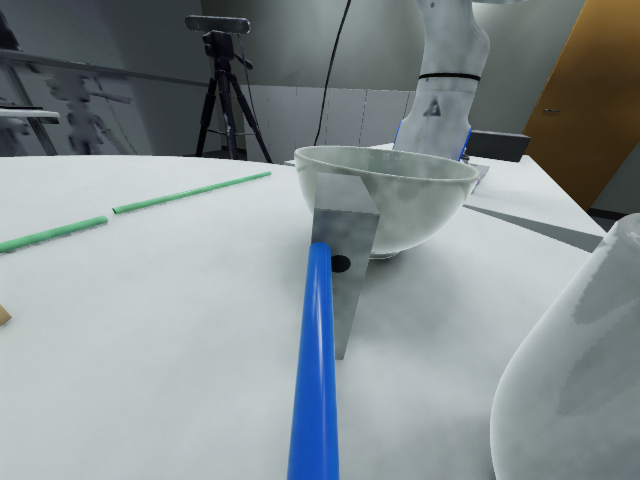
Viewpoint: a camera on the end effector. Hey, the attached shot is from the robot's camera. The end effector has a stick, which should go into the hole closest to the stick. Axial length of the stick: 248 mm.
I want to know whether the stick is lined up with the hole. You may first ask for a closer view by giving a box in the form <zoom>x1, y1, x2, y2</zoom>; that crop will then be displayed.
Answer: <zoom>240, 180, 390, 330</zoom>
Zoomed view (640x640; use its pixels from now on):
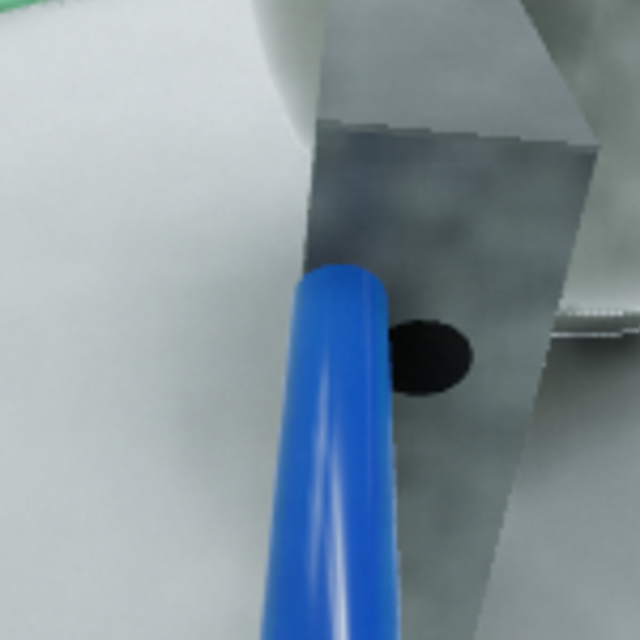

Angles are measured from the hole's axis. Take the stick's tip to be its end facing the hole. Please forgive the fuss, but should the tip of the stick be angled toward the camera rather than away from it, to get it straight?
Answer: No

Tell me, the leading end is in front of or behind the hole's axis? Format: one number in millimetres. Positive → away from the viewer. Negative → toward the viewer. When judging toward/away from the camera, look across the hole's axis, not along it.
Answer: -9.1

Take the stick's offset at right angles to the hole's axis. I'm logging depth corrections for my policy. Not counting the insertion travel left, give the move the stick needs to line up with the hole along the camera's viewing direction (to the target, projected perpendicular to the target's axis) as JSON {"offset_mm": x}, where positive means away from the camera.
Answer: {"offset_mm": 9.1}

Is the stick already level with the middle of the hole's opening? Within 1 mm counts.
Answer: No
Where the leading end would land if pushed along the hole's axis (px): x=340, y=278
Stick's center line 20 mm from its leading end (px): x=331, y=479
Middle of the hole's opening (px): x=420, y=358
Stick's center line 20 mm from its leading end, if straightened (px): x=334, y=462

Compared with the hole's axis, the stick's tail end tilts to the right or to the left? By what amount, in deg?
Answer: 1° left
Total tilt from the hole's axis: 5°
